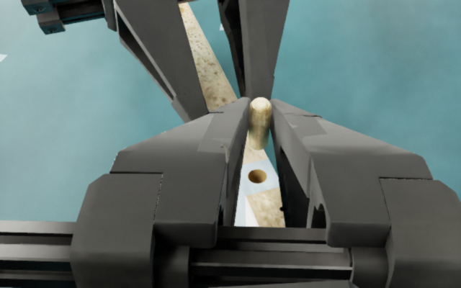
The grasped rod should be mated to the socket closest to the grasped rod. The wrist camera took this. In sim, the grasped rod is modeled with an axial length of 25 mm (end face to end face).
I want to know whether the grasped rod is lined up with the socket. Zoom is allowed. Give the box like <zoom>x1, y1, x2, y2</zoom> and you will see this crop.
<zoom>180, 50, 350, 220</zoom>
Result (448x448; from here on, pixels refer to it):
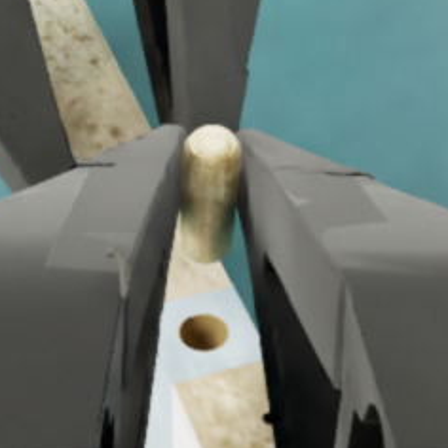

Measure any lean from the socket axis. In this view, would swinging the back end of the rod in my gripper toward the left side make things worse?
No

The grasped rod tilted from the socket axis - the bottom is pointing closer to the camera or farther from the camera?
Farther

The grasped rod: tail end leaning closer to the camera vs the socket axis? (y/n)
Yes

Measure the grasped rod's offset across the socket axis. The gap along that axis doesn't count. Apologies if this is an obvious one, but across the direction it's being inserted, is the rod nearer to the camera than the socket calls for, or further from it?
further

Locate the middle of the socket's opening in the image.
x=203, y=332

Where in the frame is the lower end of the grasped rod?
x=205, y=246

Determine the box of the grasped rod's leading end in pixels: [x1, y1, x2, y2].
[179, 225, 231, 268]

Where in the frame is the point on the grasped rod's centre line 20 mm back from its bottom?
x=211, y=165

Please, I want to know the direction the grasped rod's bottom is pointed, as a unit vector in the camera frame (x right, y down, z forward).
[0.01, 0.57, 0.82]

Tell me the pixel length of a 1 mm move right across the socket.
6.3

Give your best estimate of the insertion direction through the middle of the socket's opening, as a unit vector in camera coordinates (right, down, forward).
[0.03, 0.73, 0.69]

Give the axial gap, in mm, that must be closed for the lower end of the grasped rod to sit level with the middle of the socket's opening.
17 mm

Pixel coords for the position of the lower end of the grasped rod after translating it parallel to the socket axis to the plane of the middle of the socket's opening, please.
x=204, y=322
